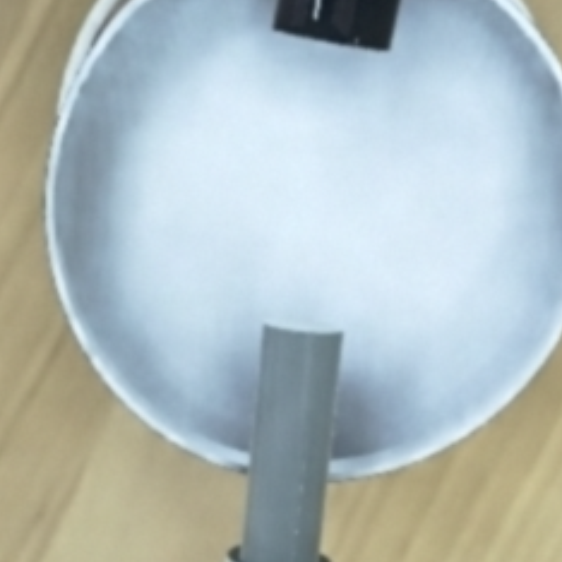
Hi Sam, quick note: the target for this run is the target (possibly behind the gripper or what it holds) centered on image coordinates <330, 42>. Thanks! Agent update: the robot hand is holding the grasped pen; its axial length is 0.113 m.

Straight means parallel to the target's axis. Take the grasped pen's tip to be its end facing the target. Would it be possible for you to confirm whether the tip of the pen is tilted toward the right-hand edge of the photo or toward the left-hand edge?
It is tilted toward the left-hand edge.

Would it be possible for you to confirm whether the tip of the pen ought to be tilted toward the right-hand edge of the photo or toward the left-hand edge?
It ought to be tilted toward the right-hand edge.

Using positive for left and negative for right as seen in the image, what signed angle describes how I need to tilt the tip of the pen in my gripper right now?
-5°

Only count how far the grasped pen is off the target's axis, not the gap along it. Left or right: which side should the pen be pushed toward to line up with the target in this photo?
left

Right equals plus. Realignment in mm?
-3 mm
